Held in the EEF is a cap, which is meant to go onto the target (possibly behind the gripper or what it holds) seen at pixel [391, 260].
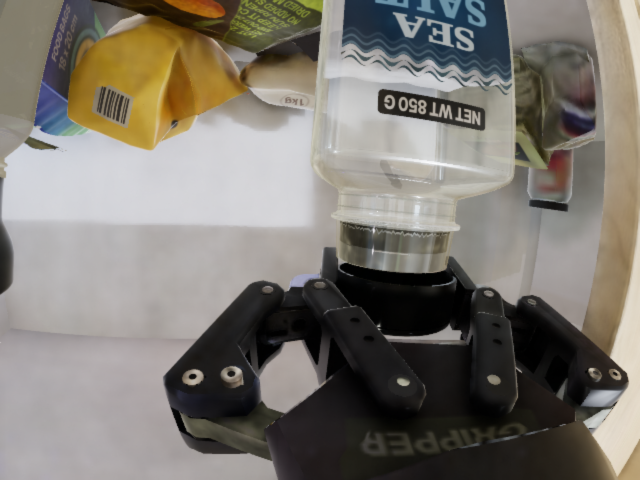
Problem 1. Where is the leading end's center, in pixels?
(396, 271)
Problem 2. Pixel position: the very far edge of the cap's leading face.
(397, 261)
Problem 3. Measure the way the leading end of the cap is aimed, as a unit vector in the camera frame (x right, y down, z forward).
[0.07, -0.99, -0.12]
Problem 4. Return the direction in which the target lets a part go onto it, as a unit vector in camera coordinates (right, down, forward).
[0.07, -0.99, -0.13]
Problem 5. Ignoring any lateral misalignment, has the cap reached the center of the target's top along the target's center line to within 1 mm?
no
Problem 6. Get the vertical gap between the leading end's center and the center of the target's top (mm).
5.2 mm
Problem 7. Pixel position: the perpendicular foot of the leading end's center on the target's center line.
(390, 272)
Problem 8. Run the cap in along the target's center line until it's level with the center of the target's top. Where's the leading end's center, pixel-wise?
(398, 259)
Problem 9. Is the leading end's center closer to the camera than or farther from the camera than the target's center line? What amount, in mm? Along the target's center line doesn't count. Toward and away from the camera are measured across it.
Hard to tell from this view: somewhere between 4.0 mm closer and 7.0 mm farther. A closer look or another angle would help.
